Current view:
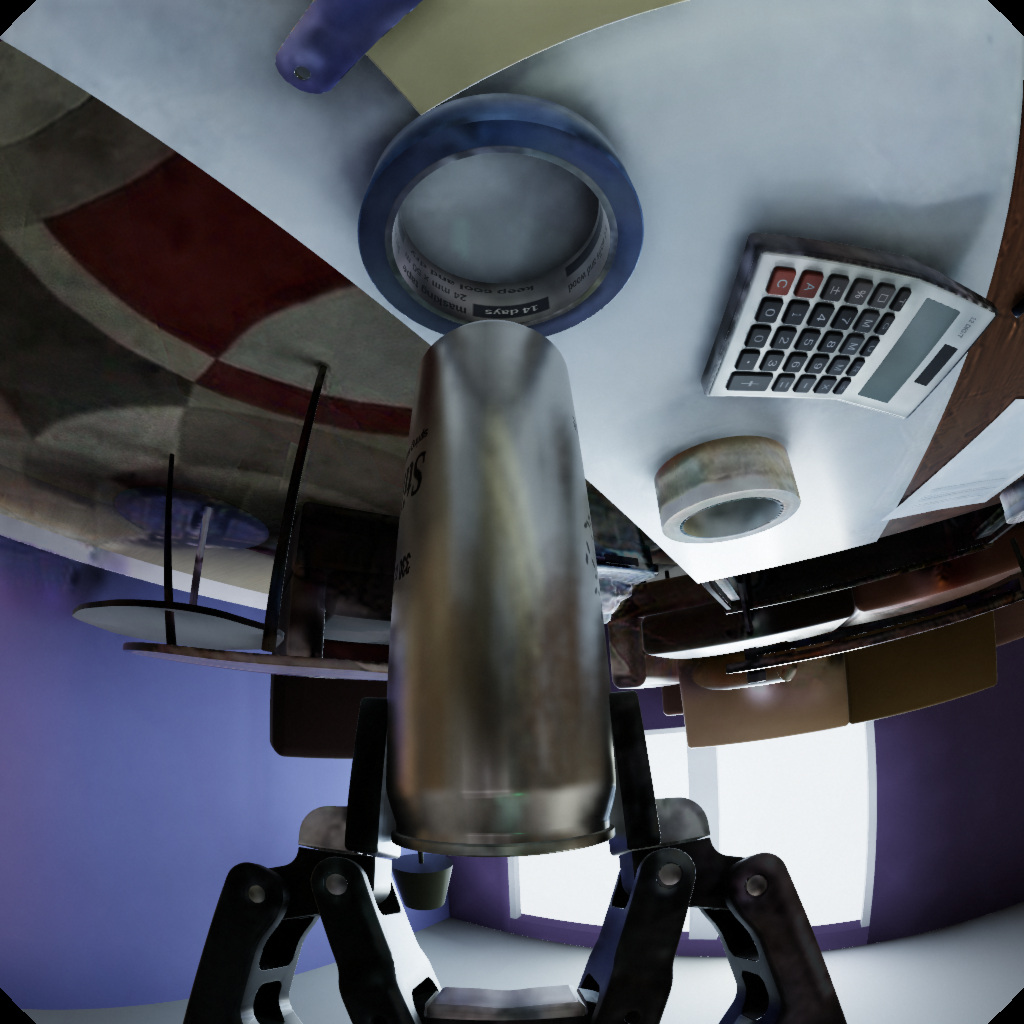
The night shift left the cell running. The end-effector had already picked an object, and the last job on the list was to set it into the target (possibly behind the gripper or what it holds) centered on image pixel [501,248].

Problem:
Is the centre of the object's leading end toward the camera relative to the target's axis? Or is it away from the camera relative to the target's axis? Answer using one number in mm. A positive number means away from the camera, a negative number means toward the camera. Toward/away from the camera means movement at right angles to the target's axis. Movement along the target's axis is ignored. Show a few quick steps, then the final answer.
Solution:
Leading end at (492, 369), target at (501, 248)
Gap along the axis ≈ 17.5 mm
Pushed straight in, it lands at (492, 336)
Its miss has a component of 87.0 px away from the camera
Scale that way ≈ 1.99 px/mm
Offset = 87.0 / 1.99 = 43.7 mm
Answer: 43.7
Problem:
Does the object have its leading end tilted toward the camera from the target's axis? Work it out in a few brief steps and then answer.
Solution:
Leading end at (492, 369)
50 mm back along its center line: (494, 477)
If it were straight, that would be at (495, 490)
The difference has a component of 11.2 px toward the camera
At about 1.36 px/mm, that's 11.2 / 1.36 = 8.2 mm
Its tail end leans asin(8.2 / 50) = 9° that way, so its leading end points away from the camera
Answer: no
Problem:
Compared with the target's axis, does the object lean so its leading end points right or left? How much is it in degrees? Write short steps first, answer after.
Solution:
Leading end at (492, 369)
50 mm back along its center line: (494, 477)
If it were straight, that would be at (495, 490)
The difference has a component of 0.7 px left
At about 3.14 px/mm, that's 0.7 / 3.14 = 0.2 mm
Its tail end leans asin(0.2 / 50) = 0° that way
Answer: 0 deg
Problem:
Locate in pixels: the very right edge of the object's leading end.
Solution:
(557, 368)
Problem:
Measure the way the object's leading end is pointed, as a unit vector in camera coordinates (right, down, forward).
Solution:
[-0.03, -0.85, 0.53]
